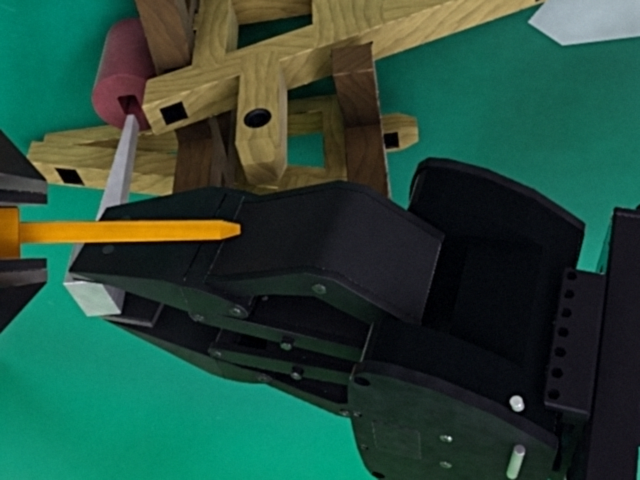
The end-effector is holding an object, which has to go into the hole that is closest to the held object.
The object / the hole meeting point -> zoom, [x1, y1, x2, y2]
[90, 70, 190, 170]
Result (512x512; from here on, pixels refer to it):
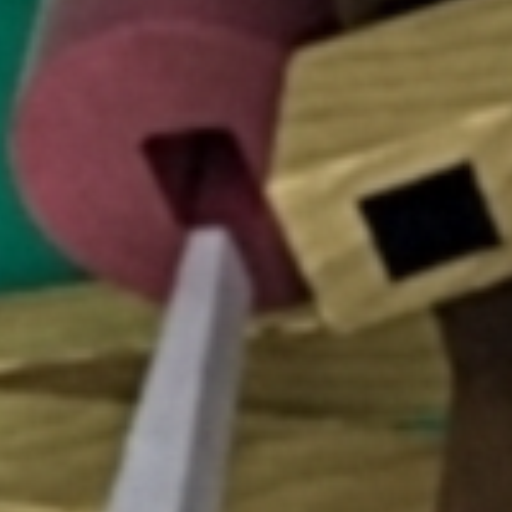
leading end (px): (223, 257)
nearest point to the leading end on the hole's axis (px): (200, 198)

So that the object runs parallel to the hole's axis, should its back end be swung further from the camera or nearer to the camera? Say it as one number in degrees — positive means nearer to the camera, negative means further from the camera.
1
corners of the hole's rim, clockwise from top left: (133, 136), (230, 123), (274, 219), (179, 232)
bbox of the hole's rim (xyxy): [133, 123, 274, 232]
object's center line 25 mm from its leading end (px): (170, 489)
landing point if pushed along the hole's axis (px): (227, 237)

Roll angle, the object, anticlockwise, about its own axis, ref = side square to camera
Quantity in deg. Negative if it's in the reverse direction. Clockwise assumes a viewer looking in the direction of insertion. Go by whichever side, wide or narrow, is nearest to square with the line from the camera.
29
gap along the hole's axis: 2 mm

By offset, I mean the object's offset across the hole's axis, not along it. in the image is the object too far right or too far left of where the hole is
too far right

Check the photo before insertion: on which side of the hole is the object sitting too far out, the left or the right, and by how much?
The right, 3 mm
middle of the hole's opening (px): (204, 178)

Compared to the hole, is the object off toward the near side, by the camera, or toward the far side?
Toward the far side, 6 mm.

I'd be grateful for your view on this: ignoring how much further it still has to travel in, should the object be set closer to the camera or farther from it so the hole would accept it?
closer
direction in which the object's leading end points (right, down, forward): [0.01, -0.79, 0.62]
